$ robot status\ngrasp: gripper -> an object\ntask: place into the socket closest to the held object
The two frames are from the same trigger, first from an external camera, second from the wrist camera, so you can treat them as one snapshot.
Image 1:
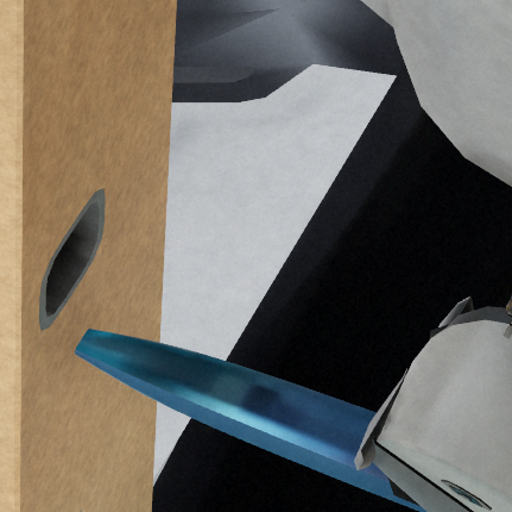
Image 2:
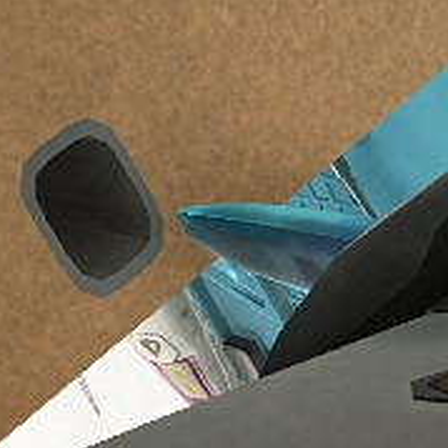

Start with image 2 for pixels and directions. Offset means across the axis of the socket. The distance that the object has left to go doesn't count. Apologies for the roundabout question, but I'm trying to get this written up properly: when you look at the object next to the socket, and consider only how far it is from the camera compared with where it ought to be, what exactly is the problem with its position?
It's too far from the camera
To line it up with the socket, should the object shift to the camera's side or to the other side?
the camera's side
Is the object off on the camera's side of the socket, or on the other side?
the other side
